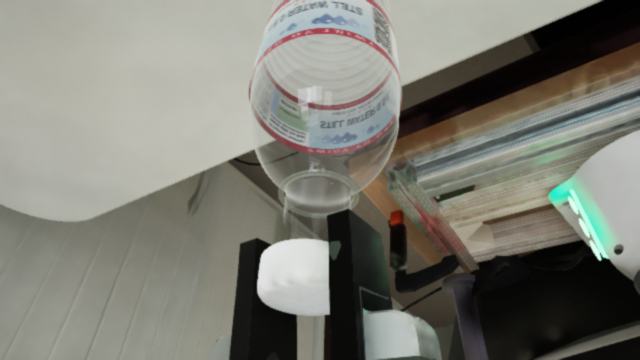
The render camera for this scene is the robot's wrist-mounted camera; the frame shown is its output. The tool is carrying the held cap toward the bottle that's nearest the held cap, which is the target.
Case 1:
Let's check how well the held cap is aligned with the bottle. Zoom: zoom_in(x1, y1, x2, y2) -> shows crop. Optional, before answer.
zoom_in(240, 160, 410, 330)
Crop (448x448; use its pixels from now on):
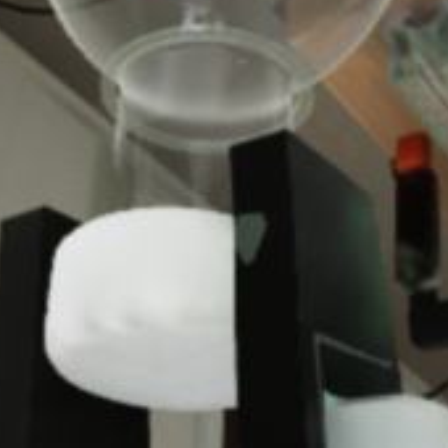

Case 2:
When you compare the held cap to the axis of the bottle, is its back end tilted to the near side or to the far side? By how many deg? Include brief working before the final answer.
If it were straight, the held cap would be seen about 65° from end-on
It's seen about 64° from end-on
Its back end leans 65 - 64 = 1° to the near side, so its leading end points to the far side
Final answer: near side, 1°

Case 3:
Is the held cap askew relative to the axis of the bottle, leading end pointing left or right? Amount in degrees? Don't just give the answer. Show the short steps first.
Leading end at (181, 269)
10 mm back along its center line: (174, 355)
If it were straight, that would be at (175, 355)
The difference has a component of 1.1 px left
At about 9.38 px/mm, that's 1.1 / 9.38 = 0.1 mm
Its back end leans asin(0.1 / 10) = 1° that way, so its leading end points right
Final answer: right, 1°

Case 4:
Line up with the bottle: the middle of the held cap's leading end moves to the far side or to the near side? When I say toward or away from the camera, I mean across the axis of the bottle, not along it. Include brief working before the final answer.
Leading end at (181, 269), bottle at (204, 164)
Gap along the axis ≈ 15.1 mm
Pushed straight on, it lands at (188, 155)
Its miss has a component of 7.8 px to the near side
Scale that way ≈ 4.26 px/mm
Offset = 7.8 / 4.26 = 1.8 mm
Final answer: far side

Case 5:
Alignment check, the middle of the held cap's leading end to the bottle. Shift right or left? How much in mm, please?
right, 2.0 mm
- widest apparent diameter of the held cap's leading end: 251 px
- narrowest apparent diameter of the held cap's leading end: 116 px
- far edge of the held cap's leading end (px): (178, 321)
